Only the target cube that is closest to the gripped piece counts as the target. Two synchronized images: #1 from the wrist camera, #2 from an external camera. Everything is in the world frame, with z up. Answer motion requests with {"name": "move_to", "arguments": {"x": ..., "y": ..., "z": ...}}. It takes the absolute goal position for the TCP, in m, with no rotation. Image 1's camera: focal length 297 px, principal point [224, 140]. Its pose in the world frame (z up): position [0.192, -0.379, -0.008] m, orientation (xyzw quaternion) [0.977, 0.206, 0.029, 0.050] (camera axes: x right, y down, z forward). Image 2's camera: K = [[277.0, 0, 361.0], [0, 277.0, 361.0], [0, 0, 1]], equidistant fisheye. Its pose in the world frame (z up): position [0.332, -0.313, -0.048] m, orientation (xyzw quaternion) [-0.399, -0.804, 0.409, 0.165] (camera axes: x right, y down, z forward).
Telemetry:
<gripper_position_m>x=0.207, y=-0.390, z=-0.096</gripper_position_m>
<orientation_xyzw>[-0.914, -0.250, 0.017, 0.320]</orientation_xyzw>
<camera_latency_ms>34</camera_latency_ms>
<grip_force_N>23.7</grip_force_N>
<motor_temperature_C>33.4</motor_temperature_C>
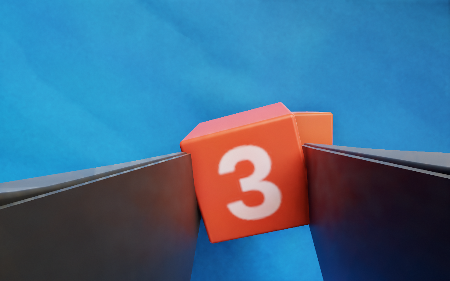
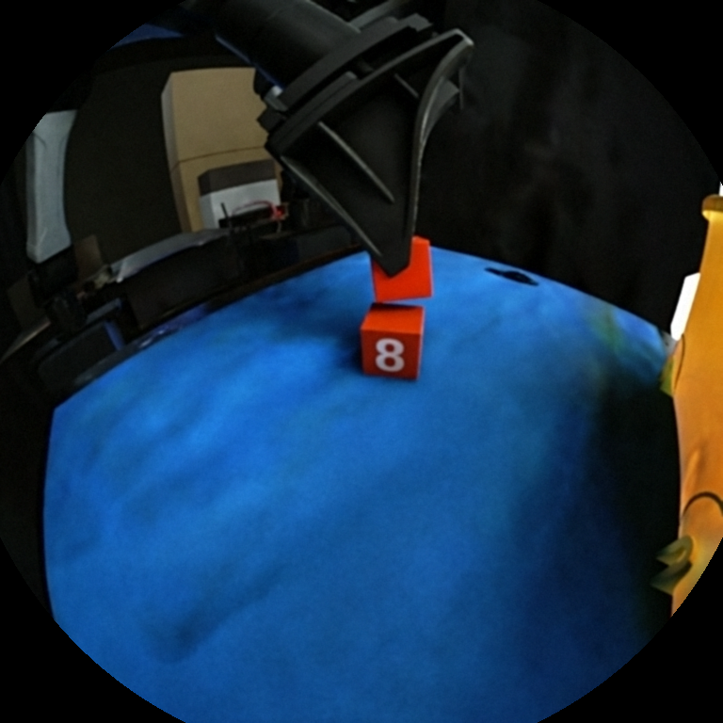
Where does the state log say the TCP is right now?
x=0.207, y=-0.390, z=-0.096
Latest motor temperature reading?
33.4 C
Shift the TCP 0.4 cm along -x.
{"name": "move_to", "arguments": {"x": 0.203, "y": -0.390, "z": -0.096}}
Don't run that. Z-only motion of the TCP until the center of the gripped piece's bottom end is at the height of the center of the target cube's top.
{"name": "move_to", "arguments": {"x": 0.207, "y": -0.390, "z": -0.101}}
